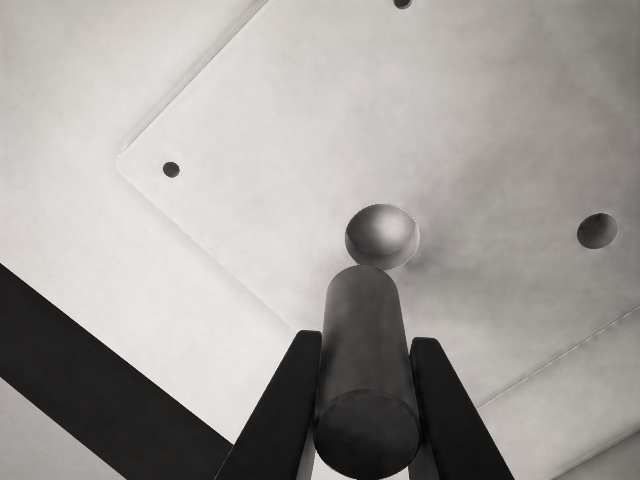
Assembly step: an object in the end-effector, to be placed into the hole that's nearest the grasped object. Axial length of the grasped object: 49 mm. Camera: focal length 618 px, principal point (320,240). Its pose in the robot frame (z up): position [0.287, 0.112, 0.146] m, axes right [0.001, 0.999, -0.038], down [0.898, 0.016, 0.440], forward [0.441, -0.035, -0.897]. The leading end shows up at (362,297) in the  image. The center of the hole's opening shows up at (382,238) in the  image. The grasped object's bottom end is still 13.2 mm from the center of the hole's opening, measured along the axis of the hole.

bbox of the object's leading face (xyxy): [326, 264, 398, 330]
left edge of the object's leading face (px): (326,300)
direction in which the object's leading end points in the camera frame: [0.05, -0.33, 0.94]
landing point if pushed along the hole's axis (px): (360,269)

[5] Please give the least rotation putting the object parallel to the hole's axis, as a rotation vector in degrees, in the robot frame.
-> [-1, 7, 0]

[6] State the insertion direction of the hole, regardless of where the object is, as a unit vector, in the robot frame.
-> [0.00, 0.00, -1.00]

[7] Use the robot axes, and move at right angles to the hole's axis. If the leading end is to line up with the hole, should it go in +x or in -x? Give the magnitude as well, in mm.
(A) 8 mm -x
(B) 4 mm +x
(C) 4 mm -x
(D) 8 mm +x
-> A

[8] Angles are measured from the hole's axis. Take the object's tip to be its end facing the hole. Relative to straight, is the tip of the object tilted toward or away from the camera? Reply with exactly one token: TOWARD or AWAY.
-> AWAY

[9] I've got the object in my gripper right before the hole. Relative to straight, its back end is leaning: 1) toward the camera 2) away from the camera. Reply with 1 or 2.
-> 1

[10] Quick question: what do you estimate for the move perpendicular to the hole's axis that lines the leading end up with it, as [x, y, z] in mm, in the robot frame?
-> [-8.3, 4.7, 0.0]

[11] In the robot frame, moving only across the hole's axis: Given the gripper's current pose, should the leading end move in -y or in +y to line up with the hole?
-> +y

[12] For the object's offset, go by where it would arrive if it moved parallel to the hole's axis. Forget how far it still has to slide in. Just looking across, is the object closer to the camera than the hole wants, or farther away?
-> farther away

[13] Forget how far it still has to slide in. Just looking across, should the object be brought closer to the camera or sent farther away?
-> closer
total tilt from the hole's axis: 7°
